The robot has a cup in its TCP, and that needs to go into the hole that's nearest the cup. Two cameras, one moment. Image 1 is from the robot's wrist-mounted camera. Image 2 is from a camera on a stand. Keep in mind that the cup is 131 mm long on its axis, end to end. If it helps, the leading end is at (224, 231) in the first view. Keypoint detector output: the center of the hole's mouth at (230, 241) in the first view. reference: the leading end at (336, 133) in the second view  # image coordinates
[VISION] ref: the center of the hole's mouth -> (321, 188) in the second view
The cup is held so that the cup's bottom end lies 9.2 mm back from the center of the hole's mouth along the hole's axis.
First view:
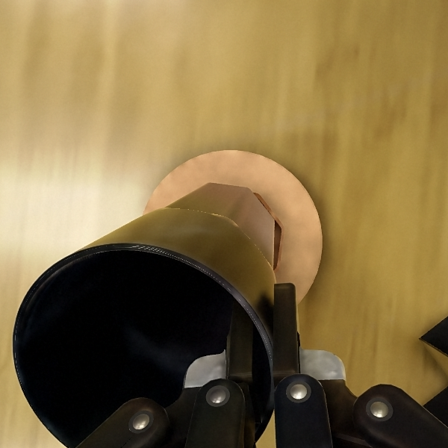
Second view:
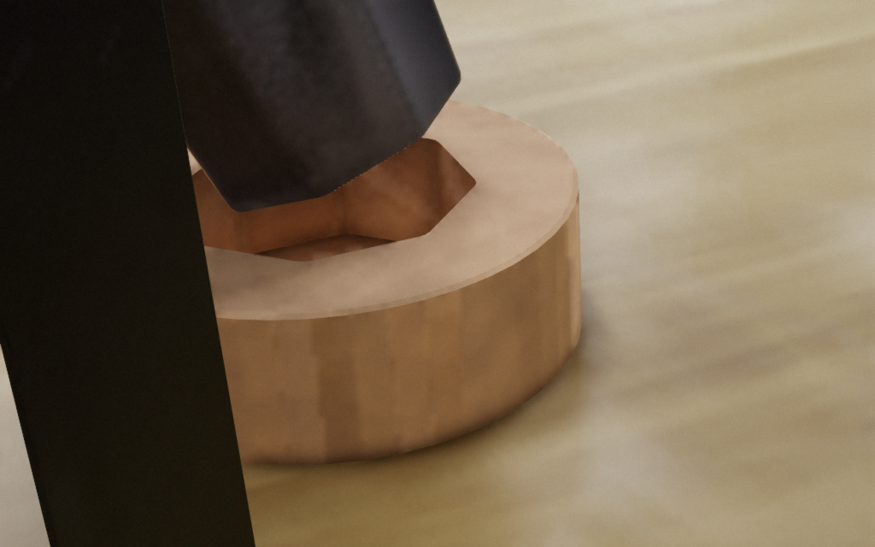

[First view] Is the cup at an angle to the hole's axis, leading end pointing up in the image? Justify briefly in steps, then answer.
Leading end at (224, 231)
50 mm back along its center line: (203, 267)
If it were straight, that would be at (219, 227)
The difference has a component of 39.3 px down in the image
At about 2.36 px/mm, that's 39.3 / 2.36 = 16.7 mm
Its tail end leans asin(16.7 / 50) = 20° that way, so its leading end points up in the image
Answer: Yes

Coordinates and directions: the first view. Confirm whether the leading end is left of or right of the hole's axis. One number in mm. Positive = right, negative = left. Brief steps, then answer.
Leading end at (224, 231), hole at (230, 241)
Gap along the axis ≈ 9.2 mm
Pushed straight in, it lands at (225, 231)
Its miss has a component of 4.8 px left
Scale that way ≈ 1.88 px/mm
Offset = 4.8 / 1.88 = 2.6 mm
Answer: -2.6

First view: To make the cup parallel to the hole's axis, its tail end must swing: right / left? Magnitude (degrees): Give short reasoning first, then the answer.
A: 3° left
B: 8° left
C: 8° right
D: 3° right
Leading end at (224, 231)
50 mm back along its center line: (203, 267)
If it were straight, that would be at (219, 227)
The difference has a component of 16.4 px left
At about 2.36 px/mm, that's 16.4 / 2.36 = 6.9 mm
Its tail end leans asin(6.9 / 50) = 8° that way, so its leading end points right
Answer: C

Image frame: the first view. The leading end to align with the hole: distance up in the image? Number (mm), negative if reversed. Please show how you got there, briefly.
Leading end at (224, 231), hole at (230, 241)
Gap along the axis ≈ 9.2 mm
Pushed straight in, it lands at (225, 231)
Its miss has a component of 10.3 px up in the image
Scale that way ≈ 1.88 px/mm
Offset = 10.3 / 1.88 = 5.5 mm
Answer: -5.5

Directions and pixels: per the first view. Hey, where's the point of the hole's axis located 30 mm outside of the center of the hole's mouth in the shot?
(227, 241)

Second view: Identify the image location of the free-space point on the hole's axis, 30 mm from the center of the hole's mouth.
(305, 40)

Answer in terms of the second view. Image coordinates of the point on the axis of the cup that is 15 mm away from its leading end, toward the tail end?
(301, 67)

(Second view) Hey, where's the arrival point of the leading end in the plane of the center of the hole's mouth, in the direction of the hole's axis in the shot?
(341, 177)
